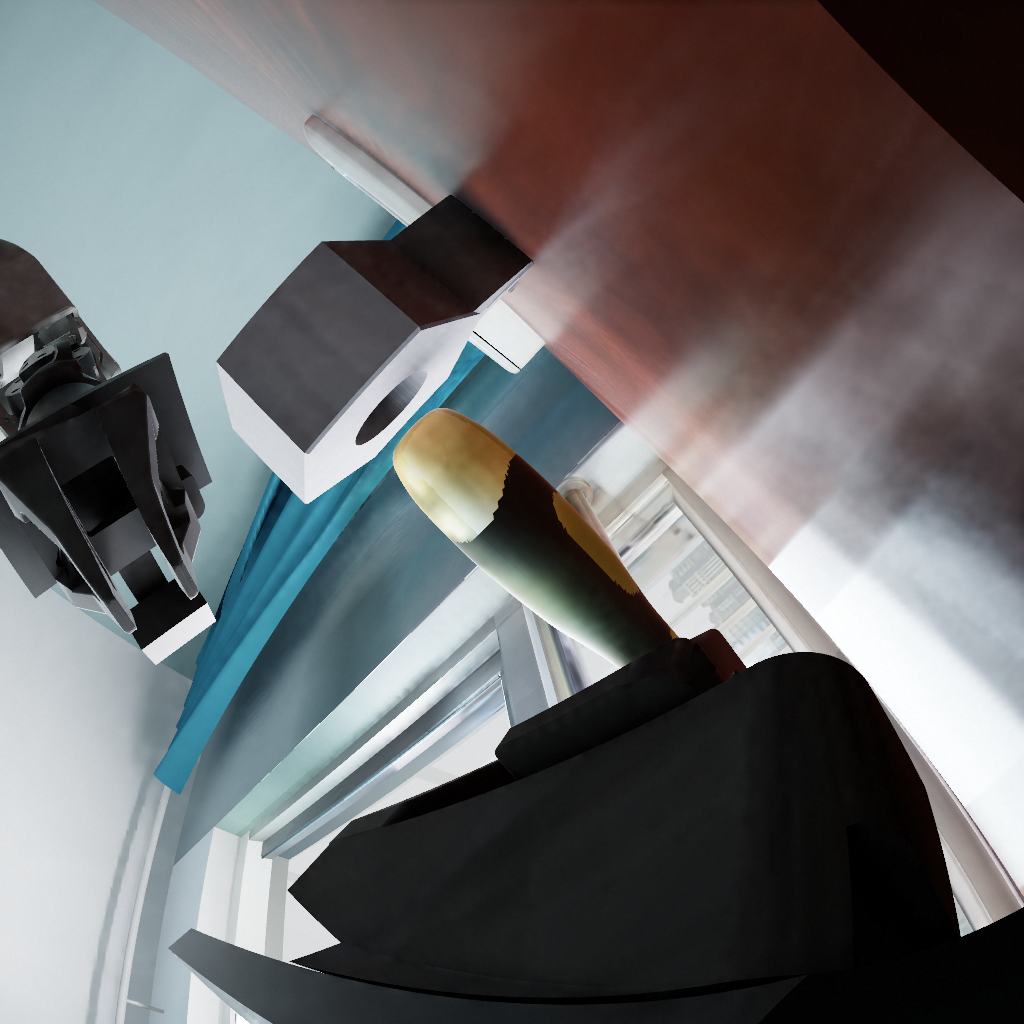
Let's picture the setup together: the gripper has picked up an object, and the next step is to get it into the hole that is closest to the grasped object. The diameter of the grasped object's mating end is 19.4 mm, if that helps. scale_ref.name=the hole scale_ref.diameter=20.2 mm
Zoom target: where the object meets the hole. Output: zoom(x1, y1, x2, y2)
zoom(200, 230, 630, 660)
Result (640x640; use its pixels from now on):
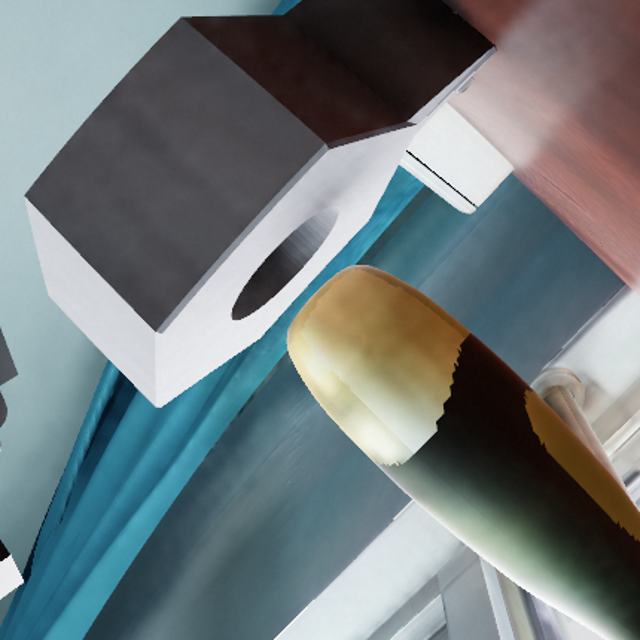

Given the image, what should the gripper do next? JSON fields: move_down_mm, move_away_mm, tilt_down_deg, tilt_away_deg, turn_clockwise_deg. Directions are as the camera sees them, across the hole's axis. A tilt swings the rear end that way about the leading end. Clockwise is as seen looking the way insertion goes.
{"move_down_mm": -0.4, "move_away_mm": 3.7, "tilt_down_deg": 0, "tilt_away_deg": -1, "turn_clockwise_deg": 0}

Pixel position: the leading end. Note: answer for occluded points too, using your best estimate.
(314, 294)

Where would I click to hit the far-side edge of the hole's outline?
(296, 274)

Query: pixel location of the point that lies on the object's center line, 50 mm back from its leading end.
(595, 557)

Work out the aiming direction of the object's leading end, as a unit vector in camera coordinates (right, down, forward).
[-0.73, -0.68, -0.10]

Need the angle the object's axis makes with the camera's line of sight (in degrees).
81°

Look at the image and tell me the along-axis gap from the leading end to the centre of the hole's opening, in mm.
6.3 mm

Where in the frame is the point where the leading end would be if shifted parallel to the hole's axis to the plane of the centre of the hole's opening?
(279, 262)

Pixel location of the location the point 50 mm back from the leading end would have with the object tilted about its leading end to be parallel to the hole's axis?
(596, 559)
